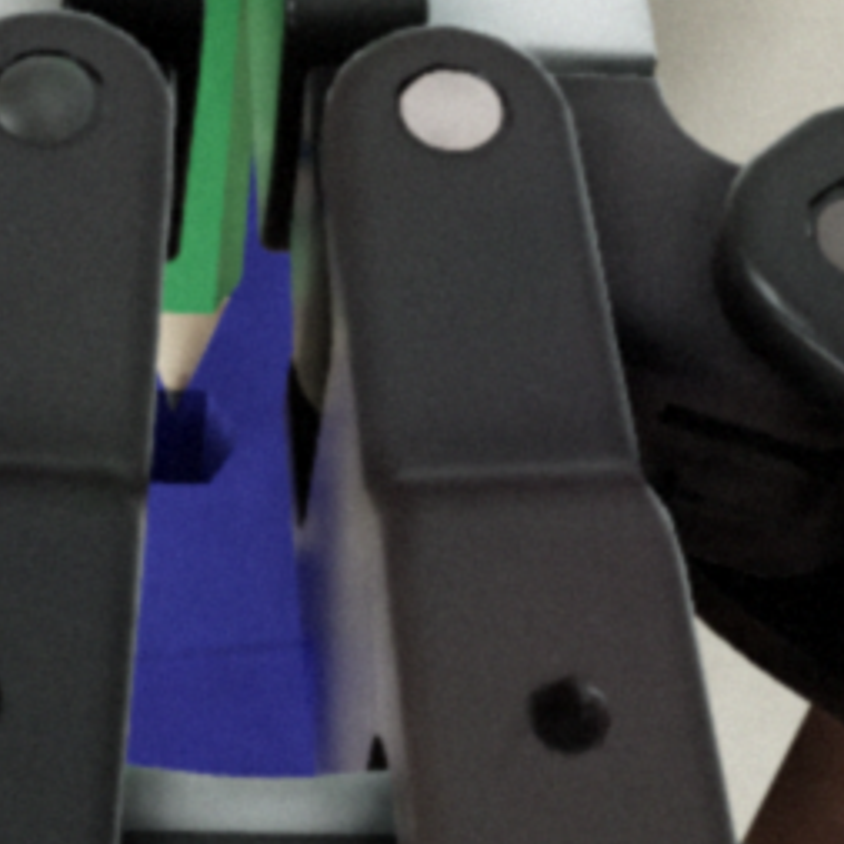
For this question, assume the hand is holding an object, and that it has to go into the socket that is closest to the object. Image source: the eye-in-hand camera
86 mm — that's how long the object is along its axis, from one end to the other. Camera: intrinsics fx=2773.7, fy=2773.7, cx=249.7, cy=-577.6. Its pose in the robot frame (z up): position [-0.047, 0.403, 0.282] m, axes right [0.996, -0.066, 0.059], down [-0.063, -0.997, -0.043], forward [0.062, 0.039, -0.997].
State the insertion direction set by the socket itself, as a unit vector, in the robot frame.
[-0.08, -0.83, -0.56]
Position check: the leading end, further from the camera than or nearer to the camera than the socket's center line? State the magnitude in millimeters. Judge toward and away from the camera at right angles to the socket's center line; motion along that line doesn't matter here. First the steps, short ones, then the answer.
Leading end at (173, 409), socket at (176, 435)
Gap along the axis ≈ 2.5 mm
Pushed straight in, it lands at (171, 433)
Its miss has a component of 1.8 px further from the camera
Scale that way ≈ 11.92 px/mm
Offset = 1.8 / 11.92 = 0.2 mm
=> Further, 0.2 mm
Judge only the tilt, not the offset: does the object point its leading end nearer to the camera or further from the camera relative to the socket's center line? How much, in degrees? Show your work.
Leading end at (173, 409)
20 mm back along its center line: (191, 173)
If it were straight, that would be at (187, 205)
The difference has a component of 34.7 px further from the camera
At about 11.44 px/mm, that's 34.7 / 11.44 = 3.0 mm
Its tail end leans asin(3.0 / 20) = 9° that way, so its leading end points nearer to the camera
=> Nearer, 9 degrees
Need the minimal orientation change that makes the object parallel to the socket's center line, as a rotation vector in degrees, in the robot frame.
[9, -1, 1]
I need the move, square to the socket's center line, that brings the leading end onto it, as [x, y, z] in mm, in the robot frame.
[0.3, -0.1, 0.1]
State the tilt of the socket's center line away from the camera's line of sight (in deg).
39 degrees
